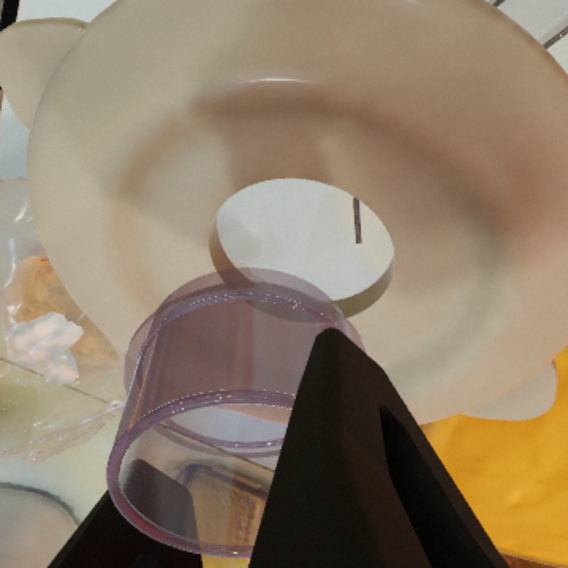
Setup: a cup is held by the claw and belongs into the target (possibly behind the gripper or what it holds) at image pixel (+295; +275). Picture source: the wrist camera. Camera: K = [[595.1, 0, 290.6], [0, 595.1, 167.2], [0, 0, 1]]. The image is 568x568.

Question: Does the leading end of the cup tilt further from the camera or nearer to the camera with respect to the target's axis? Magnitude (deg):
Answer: 4.7° further
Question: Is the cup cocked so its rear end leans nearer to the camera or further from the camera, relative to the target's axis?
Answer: Nearer
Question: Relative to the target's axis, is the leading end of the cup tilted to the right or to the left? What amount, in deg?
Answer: 10.3° left
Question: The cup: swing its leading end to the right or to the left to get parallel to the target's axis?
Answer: Right
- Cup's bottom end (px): (249, 345)
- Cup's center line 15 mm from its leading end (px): (246, 409)
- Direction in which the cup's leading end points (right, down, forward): [-0.03, -0.50, 0.86]
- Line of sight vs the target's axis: 43.8°
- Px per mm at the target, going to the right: 4.4
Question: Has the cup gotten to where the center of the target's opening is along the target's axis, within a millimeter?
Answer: No
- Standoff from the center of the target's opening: 21.8 mm
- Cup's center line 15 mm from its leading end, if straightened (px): (230, 411)
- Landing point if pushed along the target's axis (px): (270, 271)
